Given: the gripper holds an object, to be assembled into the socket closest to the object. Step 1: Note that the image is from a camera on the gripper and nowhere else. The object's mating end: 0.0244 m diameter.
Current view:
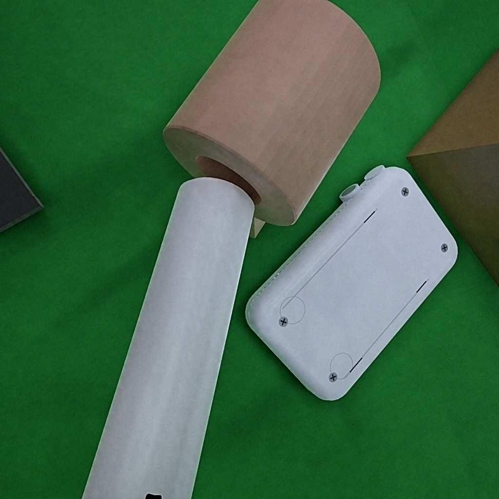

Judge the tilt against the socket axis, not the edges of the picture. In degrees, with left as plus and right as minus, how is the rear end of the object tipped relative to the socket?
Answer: -17°
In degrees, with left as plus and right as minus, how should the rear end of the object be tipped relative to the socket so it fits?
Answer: +17°
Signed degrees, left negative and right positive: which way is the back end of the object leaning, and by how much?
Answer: +17°
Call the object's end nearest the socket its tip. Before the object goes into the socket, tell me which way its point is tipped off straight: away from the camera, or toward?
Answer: Away
